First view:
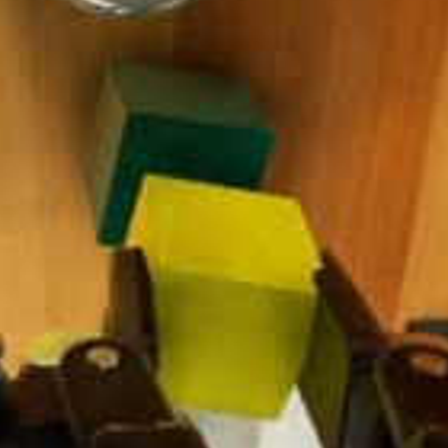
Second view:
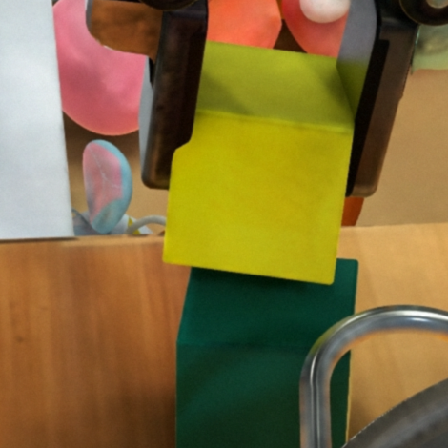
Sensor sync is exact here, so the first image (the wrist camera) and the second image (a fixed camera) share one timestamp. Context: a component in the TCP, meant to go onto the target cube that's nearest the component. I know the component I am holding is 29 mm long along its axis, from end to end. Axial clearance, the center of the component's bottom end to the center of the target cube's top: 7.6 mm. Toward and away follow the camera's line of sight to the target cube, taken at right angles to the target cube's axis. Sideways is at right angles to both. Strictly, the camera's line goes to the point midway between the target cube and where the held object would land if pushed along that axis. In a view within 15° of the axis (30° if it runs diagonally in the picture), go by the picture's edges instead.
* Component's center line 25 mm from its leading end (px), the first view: (218, 333)
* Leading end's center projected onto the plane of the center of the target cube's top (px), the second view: (254, 272)

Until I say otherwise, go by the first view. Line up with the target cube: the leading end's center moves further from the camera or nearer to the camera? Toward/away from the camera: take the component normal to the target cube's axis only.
Nearer

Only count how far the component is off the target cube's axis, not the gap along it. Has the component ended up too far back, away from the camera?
Yes
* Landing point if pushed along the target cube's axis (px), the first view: (192, 228)
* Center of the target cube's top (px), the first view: (185, 191)

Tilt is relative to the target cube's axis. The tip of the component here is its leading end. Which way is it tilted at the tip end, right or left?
right

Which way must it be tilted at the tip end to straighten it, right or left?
left
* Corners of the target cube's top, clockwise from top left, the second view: (193, 246), (360, 257), (351, 353), (174, 341)
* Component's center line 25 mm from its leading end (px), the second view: (270, 105)
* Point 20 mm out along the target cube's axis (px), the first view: (207, 244)

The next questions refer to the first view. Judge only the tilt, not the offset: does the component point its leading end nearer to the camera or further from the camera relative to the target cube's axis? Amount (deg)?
Nearer, 1 degree
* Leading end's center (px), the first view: (200, 248)
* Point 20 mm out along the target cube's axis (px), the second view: (273, 199)

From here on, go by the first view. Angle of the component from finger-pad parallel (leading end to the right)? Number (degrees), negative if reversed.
1
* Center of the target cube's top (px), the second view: (270, 298)
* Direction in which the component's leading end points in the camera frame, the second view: [-0.12, 0.87, 0.47]
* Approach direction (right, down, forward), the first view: [-0.07, -0.48, 0.87]

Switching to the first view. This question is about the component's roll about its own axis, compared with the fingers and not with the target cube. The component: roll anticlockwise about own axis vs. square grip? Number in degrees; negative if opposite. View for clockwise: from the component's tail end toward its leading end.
-11
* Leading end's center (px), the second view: (254, 235)
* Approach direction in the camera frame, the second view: [-0.04, 0.84, 0.54]
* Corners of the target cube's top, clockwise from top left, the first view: (127, 111), (279, 132), (237, 263), (95, 246)

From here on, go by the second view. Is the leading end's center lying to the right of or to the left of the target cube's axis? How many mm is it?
Left, 2.9 mm

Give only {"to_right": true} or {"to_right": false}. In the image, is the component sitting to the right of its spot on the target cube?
{"to_right": false}

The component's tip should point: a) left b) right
b

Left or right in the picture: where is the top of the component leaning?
Right

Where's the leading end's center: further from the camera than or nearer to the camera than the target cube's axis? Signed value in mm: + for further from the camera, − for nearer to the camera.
8.1

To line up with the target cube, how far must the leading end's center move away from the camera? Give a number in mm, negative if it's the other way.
-8.1
